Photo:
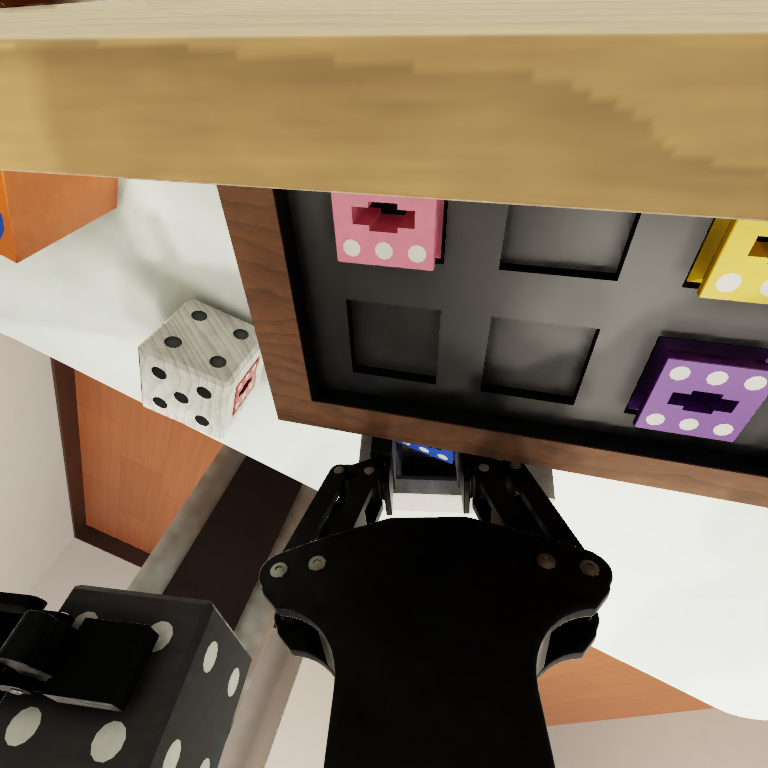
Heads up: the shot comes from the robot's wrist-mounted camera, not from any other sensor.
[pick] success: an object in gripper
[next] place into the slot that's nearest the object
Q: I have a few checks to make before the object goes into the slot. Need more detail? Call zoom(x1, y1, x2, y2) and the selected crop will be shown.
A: zoom(350, 380, 480, 510)
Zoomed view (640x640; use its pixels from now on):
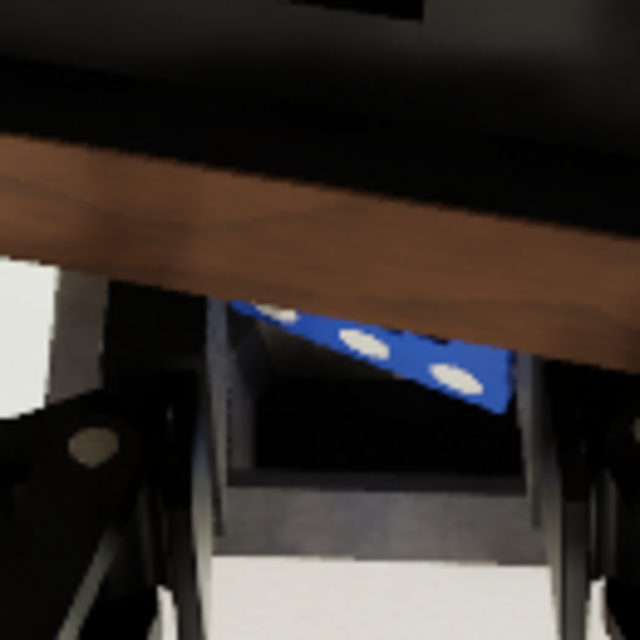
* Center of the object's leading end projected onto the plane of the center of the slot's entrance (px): (390, 324)
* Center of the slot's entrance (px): (390, 397)
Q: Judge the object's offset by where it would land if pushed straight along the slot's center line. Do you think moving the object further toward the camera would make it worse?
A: No
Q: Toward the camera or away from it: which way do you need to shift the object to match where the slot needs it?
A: Toward
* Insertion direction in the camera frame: [0.16, 0.45, 0.88]
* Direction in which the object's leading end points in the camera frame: [0.09, 0.50, 0.86]
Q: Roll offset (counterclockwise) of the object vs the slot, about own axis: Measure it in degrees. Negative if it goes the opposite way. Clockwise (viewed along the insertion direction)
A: -20
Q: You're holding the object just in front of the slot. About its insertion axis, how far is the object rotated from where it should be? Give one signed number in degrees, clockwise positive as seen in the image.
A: +20°
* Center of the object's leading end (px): (387, 311)
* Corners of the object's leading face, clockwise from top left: (274, 209), (551, 313), (508, 420), (227, 309)
